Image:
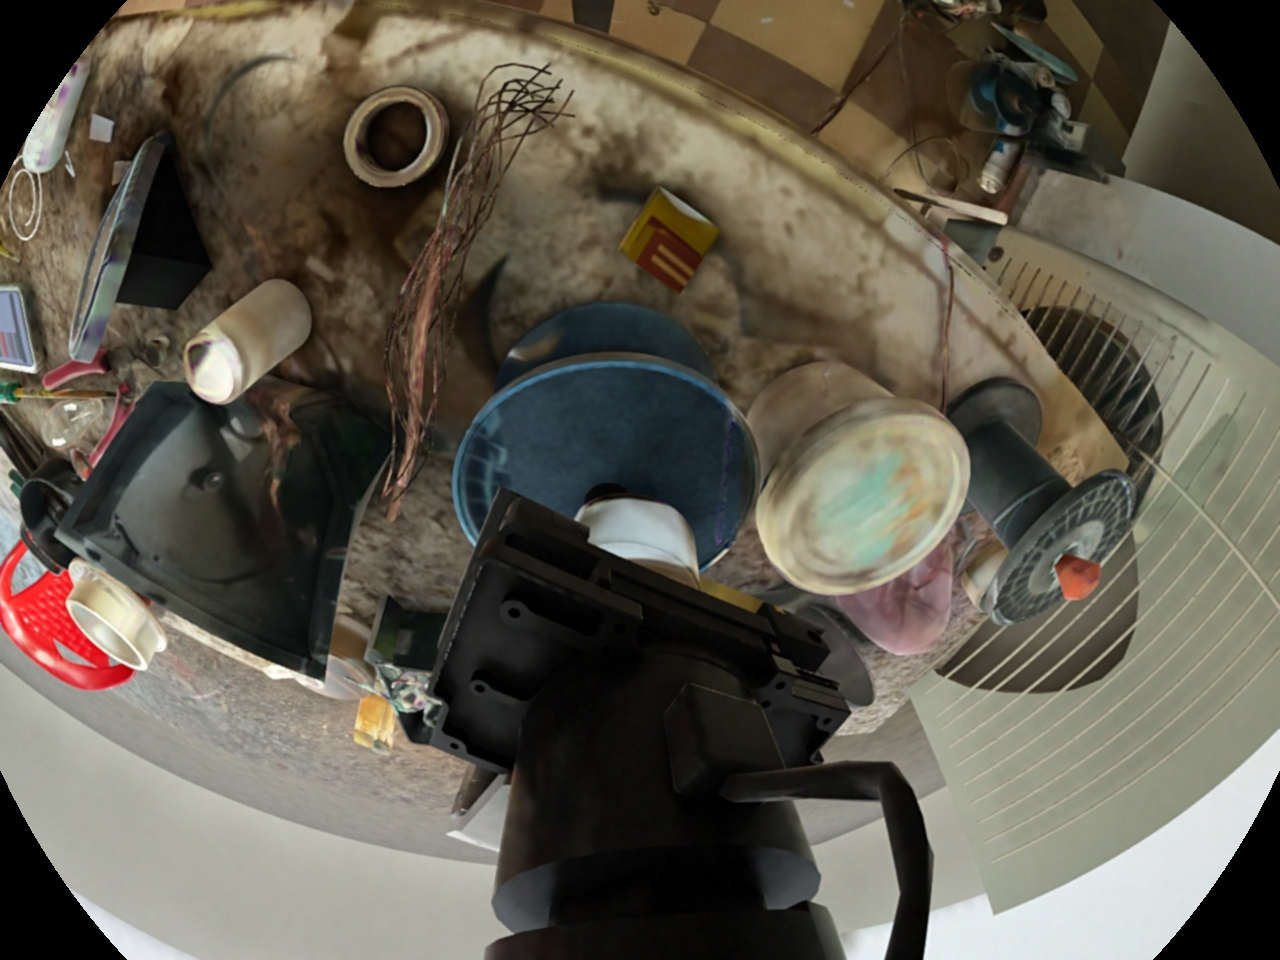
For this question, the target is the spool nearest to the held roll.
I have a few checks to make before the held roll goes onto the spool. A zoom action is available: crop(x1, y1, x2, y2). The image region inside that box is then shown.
crop(420, 250, 930, 760)
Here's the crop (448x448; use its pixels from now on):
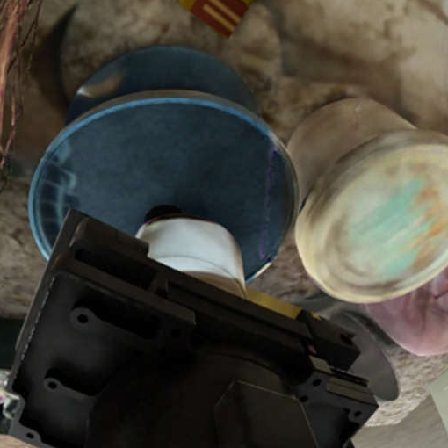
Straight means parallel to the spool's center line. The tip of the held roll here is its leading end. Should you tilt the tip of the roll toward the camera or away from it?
toward
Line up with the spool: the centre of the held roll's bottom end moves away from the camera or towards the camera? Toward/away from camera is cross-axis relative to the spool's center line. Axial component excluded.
Towards
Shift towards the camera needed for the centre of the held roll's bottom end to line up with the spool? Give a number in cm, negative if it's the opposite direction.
1.3
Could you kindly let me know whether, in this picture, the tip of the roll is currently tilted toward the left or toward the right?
The tip is tilted toward the right.
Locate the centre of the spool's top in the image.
(166, 221)
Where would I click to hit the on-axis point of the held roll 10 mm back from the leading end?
(183, 270)
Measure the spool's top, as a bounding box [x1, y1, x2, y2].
[35, 101, 293, 302]
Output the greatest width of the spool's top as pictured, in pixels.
259
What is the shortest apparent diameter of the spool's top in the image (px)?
200
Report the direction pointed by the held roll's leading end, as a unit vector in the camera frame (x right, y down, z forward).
[0.13, -0.59, 0.80]
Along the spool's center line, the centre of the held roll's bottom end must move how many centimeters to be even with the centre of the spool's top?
1.2 cm
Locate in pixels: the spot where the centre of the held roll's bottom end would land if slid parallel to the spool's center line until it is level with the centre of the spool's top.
(184, 239)
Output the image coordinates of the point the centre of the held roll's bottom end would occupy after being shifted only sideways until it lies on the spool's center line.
(167, 237)
